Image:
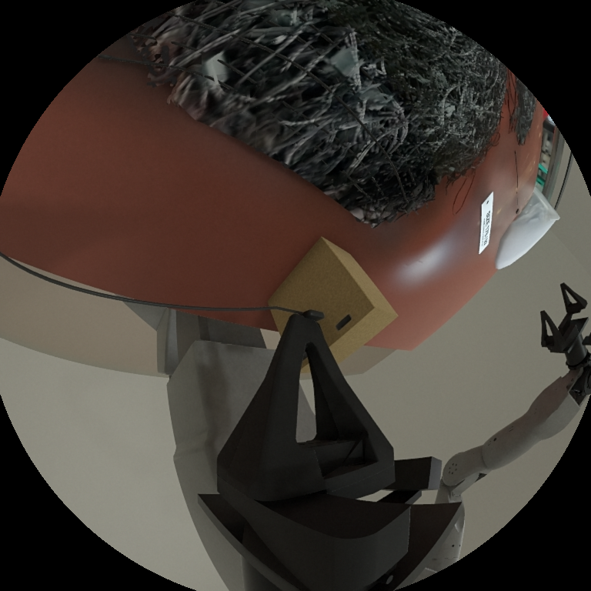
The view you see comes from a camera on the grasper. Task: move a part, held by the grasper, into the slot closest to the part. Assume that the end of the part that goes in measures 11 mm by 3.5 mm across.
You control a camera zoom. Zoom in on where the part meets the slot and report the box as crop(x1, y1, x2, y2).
crop(250, 250, 390, 390)
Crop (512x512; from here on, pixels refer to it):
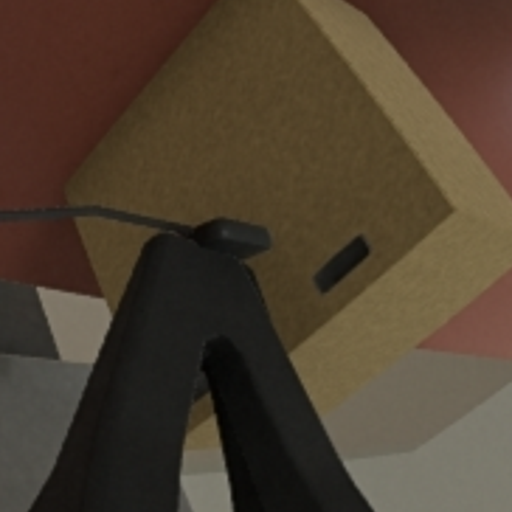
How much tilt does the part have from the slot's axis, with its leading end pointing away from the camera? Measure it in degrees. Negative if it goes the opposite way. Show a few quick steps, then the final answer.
If it were straight, the part would be seen about 41° from end-on
It's seen about 44° from end-on
Its rear end leans 44 - 41 = 3° away from the camera, so its leading end points towards the camera
=> -3
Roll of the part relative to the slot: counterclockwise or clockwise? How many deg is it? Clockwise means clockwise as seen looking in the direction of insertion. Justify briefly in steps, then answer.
Across its leading end, its midline runs from [246, 238] to [249, 260]
Matched to the slot, that would run from [243, 240] to [252, 258]
So it's rolled about 22° clockwise
=> 22° clockwise
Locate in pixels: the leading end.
[248, 249]
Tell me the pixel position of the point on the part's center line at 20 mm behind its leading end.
[138, 228]
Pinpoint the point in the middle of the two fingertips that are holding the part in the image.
[202, 249]
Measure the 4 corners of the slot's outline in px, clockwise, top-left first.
[312, 276], [359, 233], [371, 252], [322, 295]
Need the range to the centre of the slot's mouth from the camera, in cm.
13.1 cm
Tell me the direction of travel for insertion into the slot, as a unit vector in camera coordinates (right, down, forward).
[0.72, 0.20, 0.67]
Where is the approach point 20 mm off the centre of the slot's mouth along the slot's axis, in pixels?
[265, 250]
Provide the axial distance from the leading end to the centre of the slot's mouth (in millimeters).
23.9
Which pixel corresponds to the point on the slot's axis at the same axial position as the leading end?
[248, 247]
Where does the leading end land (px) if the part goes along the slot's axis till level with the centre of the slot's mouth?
[340, 266]
